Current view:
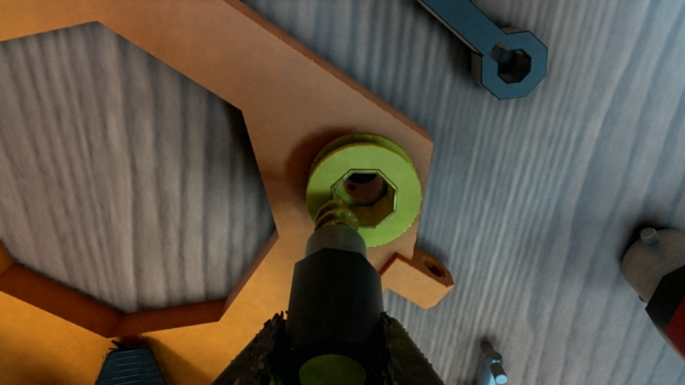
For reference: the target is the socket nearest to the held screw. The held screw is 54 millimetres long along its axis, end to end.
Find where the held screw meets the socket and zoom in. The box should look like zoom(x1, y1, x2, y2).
zoom(250, 150, 440, 340)
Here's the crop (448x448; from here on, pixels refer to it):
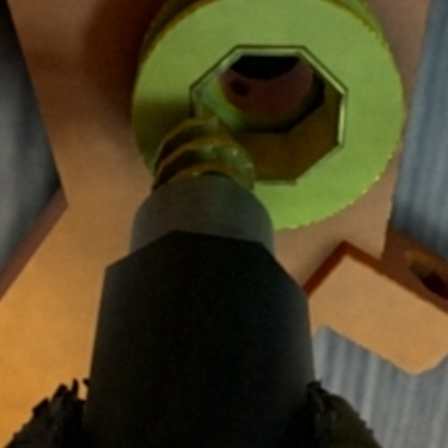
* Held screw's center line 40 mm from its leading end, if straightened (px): (200, 364)
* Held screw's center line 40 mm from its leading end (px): (197, 403)
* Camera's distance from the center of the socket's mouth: 13.2 cm

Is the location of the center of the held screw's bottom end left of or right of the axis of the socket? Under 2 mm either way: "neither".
Left

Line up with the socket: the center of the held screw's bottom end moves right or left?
Right
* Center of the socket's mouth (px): (267, 118)

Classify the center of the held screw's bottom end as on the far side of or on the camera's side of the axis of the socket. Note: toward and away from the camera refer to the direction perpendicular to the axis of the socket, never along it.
Far side
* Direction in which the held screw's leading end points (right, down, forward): [0.01, -0.54, 0.84]
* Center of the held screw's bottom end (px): (204, 152)

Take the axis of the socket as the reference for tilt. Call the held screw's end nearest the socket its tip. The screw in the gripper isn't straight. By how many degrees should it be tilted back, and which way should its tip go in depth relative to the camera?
6.9°, tip away from the camera

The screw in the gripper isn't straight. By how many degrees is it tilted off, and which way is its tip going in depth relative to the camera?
6.9°, tip toward the camera
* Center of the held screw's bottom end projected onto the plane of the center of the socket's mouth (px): (205, 143)

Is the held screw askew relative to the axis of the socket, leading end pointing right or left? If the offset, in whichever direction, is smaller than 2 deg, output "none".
none
